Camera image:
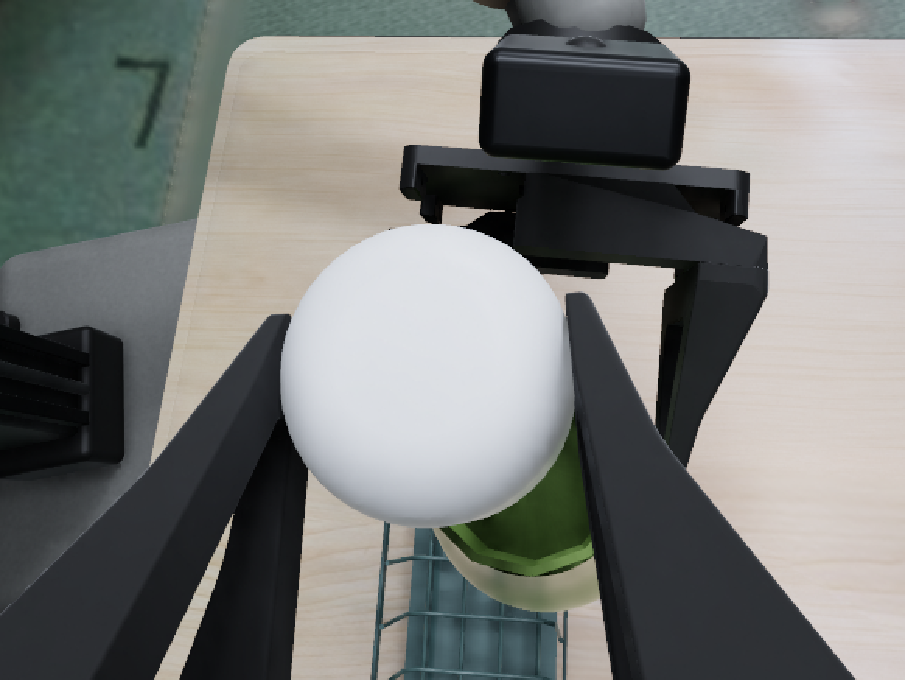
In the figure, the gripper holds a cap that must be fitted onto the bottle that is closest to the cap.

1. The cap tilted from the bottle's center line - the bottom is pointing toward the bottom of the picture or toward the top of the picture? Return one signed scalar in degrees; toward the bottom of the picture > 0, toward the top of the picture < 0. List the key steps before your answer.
Bottom at [445, 385]
30 mm back along its center line: [416, 356]
If it were straight, that would be at [416, 353]
The difference has a component of 2.8 px toward the bottom of the picture
At about 7.52 px/mm, that's 2.8 / 7.52 = 0.4 mm
Its top leans asin(0.4 / 30) = 1° that way, so its bottom points toward the top of the picture
=> -1
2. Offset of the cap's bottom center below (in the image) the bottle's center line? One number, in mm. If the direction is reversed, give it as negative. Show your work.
Bottom at [445, 385], bottle at [524, 452]
Gap along the axis ≈ 5.1 mm
Pushed straight on, it lands at [449, 389]
Its miss has a component of 64.2 px toward the top of the picture
Scale that way ≈ 6.08 px/mm
Offset = 64.2 / 6.08 = 10.6 mm
=> -10.6
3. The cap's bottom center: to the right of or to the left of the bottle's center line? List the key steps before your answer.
Bottom at [445, 385], bottle at [524, 452]
Gap along the axis ≈ 5.1 mm
Pushed straight on, it lands at [449, 389]
Its miss has a component of 74.5 px to the left
Scale that way ≈ 5.85 px/mm
Offset = 74.5 / 5.85 = 12.7 mm
=> left
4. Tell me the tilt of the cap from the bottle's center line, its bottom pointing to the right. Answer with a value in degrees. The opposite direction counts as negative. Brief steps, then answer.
Bottom at [445, 385]
30 mm back along its center line: [416, 356]
If it were straight, that would be at [416, 353]
The difference has a component of 0.2 px to the left
At about 7.4 px/mm, that's 0.2 / 7.4 = 0.0 mm
Its top leans asin(0.0 / 30) = 0° that way
=> 0
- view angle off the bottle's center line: 4°
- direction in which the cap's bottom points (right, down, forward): [0.09, 0.35, 0.93]
